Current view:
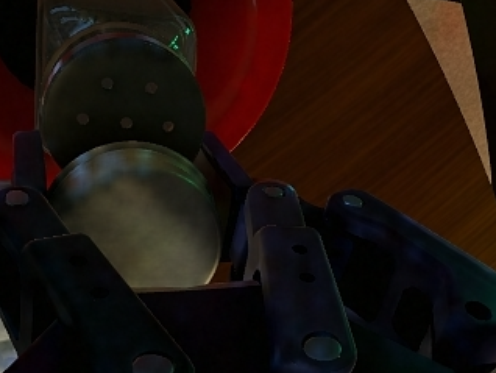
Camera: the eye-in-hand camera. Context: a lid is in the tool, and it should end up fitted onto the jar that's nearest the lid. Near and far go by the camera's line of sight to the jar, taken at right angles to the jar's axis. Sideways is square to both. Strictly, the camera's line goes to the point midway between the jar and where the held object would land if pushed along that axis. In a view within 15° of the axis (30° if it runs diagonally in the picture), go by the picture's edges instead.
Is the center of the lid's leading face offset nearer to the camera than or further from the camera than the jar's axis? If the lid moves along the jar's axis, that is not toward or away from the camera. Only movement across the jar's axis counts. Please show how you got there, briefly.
Leading end at [129, 225], jar at [126, 124]
Gap along the axis ≈ 5.6 mm
Pushed straight on, it lands at [126, 214]
Its miss has a component of 85.2 px further from the camera
Scale that way ≈ 3.48 px/mm
Offset = 85.2 / 3.48 = 24.5 mm
Answer: Further
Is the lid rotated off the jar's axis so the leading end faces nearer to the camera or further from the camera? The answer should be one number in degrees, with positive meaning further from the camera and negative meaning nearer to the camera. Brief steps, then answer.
Leading end at [129, 225]
10 mm back along its center line: [136, 247]
If it were straight, that would be at [136, 247]
The difference has a component of 0.1 px nearer to the camera
At about 3.35 px/mm, that's 0.1 / 3.35 = 0.0 mm
Its tail end leans asin(0.0 / 10) = 0° that way
Answer: 0
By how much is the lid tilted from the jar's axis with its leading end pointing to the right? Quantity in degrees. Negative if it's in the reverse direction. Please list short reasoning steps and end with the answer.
Leading end at [129, 225]
10 mm back along its center line: [136, 247]
If it were straight, that would be at [136, 247]
The difference has a component of 0.8 px to the right
At about 4.22 px/mm, that's 0.8 / 4.22 = 0.2 mm
Its tail end leans asin(0.2 / 10) = 1° that way, so its leading end points to the left
Answer: -1
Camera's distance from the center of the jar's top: 14.5 cm
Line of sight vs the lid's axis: 34 deg
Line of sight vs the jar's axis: 25 deg
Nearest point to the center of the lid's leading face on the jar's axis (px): [129, 133]
